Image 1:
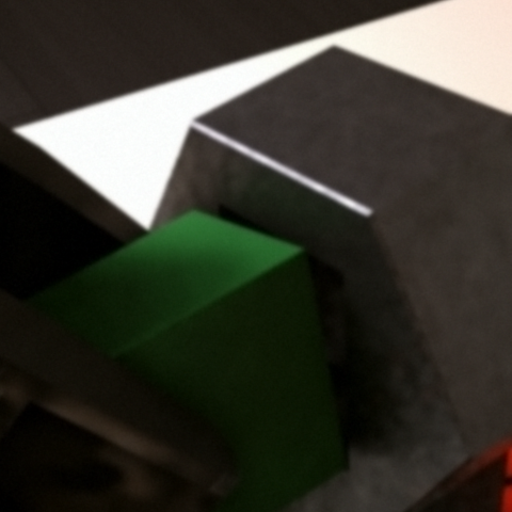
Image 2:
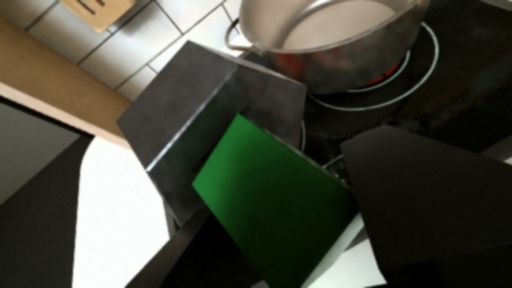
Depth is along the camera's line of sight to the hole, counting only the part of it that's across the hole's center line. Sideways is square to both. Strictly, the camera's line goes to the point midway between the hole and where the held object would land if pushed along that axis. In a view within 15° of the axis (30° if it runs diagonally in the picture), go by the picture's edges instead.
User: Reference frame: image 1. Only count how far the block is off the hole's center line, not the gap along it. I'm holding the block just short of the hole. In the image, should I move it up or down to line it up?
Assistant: down
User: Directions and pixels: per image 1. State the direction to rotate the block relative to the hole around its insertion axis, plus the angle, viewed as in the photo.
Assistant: clockwise, 11°
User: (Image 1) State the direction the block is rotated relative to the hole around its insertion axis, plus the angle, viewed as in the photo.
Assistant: counterclockwise, 11°
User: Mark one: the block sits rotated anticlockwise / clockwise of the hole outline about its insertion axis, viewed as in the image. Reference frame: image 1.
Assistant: anticlockwise
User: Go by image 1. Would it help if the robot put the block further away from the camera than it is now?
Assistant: Yes
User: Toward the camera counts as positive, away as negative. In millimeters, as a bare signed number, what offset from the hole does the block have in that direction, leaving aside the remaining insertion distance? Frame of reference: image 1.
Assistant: 1.4
